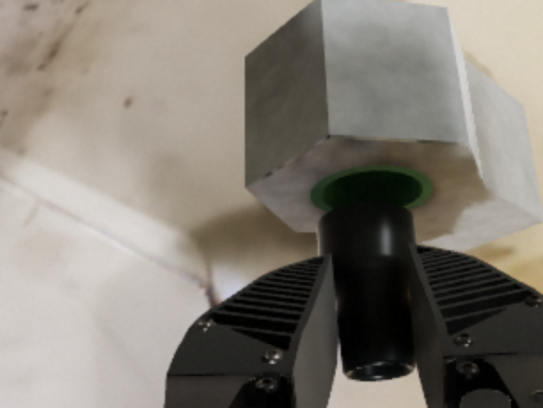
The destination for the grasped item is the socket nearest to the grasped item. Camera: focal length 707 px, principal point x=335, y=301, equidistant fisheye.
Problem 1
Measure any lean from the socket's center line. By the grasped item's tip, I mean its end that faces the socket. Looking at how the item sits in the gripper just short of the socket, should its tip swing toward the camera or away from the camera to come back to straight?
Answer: Its tip should swing 4° toward the camera.
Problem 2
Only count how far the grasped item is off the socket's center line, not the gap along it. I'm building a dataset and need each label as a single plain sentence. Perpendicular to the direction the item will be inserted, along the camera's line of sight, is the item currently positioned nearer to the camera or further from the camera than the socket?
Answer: It is positioned further from the camera.
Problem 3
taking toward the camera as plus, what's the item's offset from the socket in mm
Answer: -5.9 mm
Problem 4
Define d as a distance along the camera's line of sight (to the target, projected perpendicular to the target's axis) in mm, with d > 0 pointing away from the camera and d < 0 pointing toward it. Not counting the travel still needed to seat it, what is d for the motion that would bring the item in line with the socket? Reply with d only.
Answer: -5.9
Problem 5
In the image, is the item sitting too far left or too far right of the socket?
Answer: Left
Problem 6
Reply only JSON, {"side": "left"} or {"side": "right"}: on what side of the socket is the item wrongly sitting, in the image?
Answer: {"side": "left"}
